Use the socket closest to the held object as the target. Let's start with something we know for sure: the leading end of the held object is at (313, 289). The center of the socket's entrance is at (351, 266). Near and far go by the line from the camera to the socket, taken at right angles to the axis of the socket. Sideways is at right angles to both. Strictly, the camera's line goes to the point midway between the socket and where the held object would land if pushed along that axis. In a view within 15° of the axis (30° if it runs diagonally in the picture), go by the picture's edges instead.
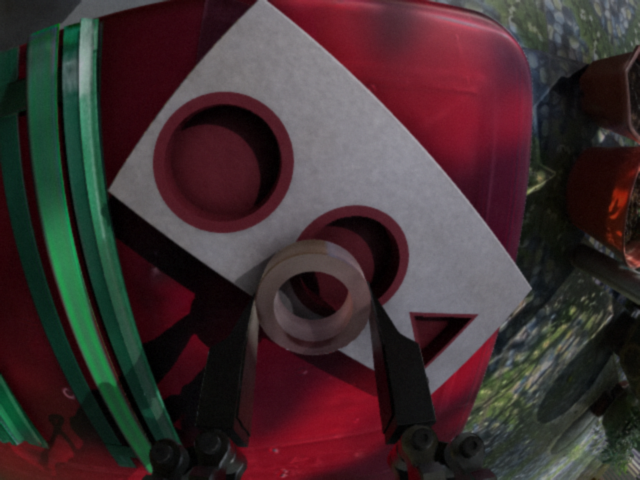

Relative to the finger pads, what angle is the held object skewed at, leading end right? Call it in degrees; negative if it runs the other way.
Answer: 0
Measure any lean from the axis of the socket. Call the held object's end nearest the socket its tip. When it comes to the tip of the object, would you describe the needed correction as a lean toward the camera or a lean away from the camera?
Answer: Toward
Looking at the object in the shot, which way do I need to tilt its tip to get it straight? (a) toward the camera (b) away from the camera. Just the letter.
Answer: a
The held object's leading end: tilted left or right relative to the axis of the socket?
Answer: right
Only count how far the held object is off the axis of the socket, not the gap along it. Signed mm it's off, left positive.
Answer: 18.2 mm
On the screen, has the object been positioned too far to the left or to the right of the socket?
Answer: It has been positioned too far to the left.
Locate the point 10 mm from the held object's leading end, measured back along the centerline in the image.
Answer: (313, 300)
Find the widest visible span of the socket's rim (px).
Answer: 104
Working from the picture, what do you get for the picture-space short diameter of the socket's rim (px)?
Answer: 90
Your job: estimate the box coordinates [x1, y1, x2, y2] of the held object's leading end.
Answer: [261, 239, 364, 333]
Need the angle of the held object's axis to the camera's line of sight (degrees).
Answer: 24
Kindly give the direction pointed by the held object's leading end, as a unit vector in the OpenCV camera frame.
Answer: [-0.02, -0.27, 0.96]
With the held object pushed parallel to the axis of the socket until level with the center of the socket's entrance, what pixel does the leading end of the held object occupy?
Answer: (311, 283)
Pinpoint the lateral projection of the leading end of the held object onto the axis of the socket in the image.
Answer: (354, 271)
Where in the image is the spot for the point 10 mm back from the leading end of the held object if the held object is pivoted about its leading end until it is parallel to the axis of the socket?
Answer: (317, 301)
